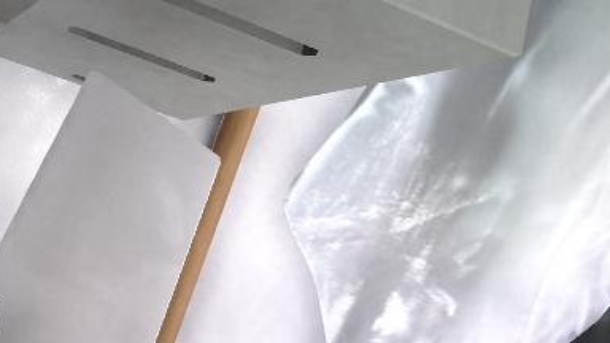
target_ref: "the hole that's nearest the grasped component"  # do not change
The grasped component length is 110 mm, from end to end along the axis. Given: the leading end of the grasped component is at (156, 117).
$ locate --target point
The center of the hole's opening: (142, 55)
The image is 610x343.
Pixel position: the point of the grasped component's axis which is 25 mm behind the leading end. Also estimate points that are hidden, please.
(117, 207)
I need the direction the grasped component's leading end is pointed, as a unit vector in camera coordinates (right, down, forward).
[0.29, -0.68, 0.67]
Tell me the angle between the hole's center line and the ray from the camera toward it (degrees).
76.2
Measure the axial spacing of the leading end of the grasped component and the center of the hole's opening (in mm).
14.1
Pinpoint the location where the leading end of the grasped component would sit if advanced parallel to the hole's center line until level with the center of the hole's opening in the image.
(173, 57)
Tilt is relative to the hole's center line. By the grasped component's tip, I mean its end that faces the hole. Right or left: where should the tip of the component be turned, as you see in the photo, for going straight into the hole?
left
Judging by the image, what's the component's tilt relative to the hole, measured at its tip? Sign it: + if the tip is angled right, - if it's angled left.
6.9°
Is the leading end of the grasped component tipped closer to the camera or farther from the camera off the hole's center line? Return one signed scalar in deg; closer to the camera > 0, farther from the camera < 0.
-27.5
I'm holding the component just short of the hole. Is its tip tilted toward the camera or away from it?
Away from the camera.
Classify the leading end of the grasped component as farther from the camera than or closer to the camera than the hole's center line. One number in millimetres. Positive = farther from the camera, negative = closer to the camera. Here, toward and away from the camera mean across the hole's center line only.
-5.7
